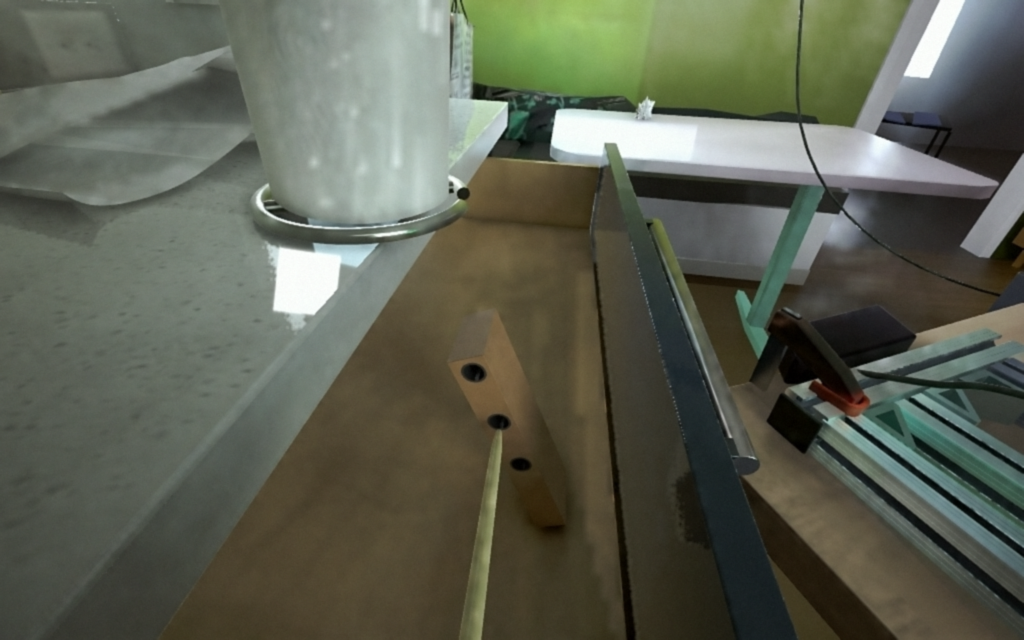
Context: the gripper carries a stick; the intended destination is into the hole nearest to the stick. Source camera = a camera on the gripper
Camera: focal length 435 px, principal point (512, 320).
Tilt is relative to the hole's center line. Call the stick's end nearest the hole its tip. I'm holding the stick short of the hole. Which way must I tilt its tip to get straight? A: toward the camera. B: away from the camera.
A
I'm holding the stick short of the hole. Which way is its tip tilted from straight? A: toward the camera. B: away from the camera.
B
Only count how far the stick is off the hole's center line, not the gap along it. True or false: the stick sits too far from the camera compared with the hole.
False
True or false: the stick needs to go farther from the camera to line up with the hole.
True
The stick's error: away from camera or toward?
Toward the camera.
